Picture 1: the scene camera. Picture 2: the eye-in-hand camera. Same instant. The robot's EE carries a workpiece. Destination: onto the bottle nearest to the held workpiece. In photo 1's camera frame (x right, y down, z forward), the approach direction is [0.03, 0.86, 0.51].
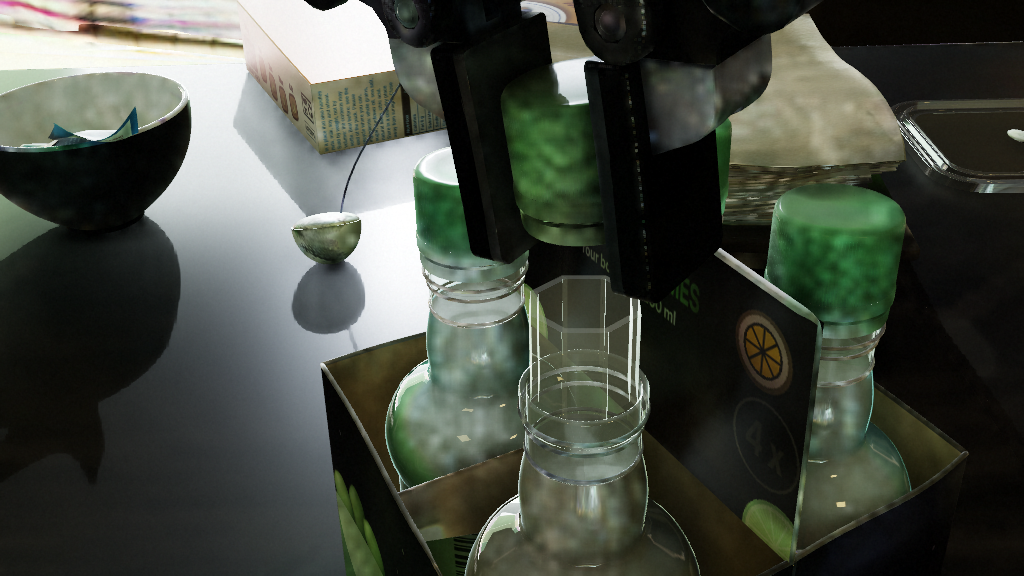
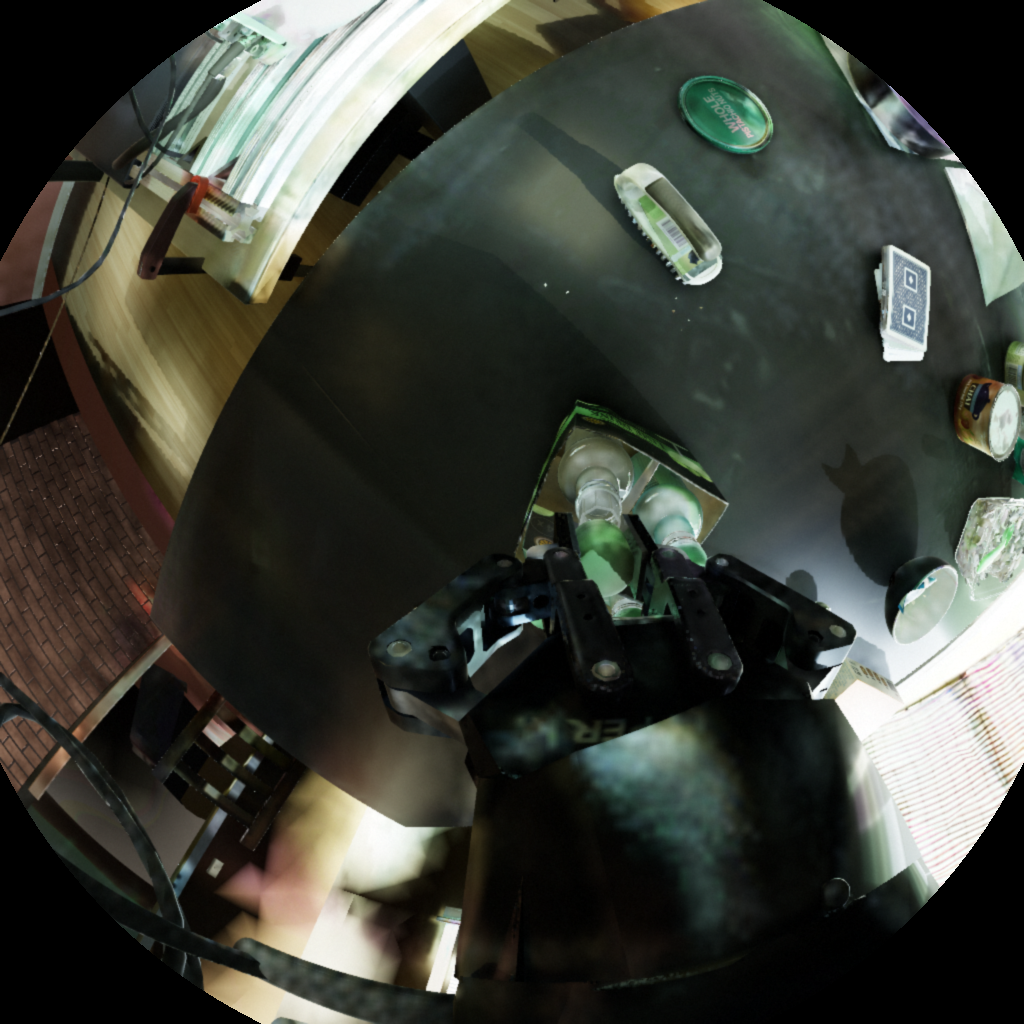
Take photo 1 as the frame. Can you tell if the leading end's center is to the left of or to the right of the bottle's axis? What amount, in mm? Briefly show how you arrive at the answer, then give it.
Leading end at (596, 211), bottle at (584, 302)
Gap along the axis ≈ 18.1 mm
Pushed straight on, it lands at (595, 304)
Its miss has a component of 10.6 px right
Scale that way ≈ 5.74 px/mm
Offset = 10.6 / 5.74 = 1.8 mm
So: 1.8 mm right
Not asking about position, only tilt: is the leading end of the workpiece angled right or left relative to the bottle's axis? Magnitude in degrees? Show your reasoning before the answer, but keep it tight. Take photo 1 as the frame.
Leading end at (596, 211)
20 mm back along its center line: (580, 96)
If it were straight, that would be at (598, 96)
The difference has a component of 17.6 px left
At about 6.41 px/mm, that's 17.6 / 6.41 = 2.7 mm
Its tail end leans asin(2.7 / 20) = 8° that way, so its leading end points right
So: 8 deg right
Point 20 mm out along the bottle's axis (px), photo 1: (585, 199)
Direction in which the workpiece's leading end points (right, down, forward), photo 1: [0.16, 0.86, 0.48]
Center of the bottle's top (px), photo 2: (599, 525)
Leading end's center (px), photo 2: (596, 545)
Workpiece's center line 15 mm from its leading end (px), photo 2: (601, 562)
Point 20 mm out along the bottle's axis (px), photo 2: (601, 546)
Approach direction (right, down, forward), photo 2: [0.17, -0.43, 0.89]
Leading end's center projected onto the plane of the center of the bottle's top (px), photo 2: (595, 526)
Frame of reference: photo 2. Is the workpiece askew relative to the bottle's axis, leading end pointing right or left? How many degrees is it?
7 deg left
